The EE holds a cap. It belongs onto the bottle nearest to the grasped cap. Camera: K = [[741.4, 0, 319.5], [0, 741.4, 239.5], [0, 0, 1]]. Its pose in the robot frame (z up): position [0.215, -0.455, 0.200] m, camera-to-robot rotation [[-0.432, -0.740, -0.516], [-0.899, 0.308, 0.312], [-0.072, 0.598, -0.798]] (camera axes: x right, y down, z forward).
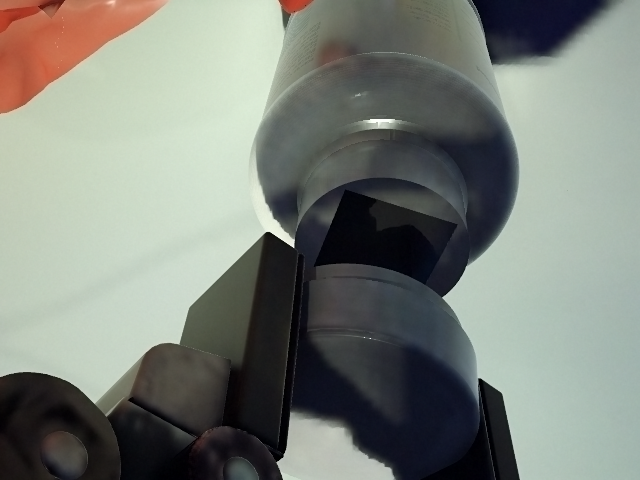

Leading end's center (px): [355, 343]
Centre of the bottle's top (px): [381, 251]

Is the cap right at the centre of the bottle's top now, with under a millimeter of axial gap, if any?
No
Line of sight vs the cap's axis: 48.7°

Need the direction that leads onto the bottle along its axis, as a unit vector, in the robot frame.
[0.00, 0.00, -1.00]

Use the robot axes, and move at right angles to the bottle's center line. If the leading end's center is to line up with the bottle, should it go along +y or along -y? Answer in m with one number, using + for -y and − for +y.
0.0061
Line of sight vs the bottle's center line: 37.7°
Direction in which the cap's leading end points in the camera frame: [0.12, -0.65, 0.75]

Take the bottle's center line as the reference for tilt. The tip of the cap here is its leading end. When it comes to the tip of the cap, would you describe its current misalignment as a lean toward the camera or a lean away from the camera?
Toward

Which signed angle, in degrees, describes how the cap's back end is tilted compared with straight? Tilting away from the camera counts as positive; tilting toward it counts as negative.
+3.8°
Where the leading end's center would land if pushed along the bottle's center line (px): [358, 275]
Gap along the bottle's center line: 0.0178 m

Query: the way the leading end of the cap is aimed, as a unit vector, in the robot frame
[0.04, -0.07, -1.00]

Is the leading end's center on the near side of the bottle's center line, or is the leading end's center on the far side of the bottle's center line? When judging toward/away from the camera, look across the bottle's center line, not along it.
Far side

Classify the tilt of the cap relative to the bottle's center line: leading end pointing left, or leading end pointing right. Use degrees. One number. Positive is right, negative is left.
2.8

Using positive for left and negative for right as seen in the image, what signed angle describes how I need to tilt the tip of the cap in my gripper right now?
2.8°
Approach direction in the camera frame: [0.07, -0.60, 0.80]

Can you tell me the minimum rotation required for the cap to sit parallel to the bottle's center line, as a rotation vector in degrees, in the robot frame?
[4, 2, 0]
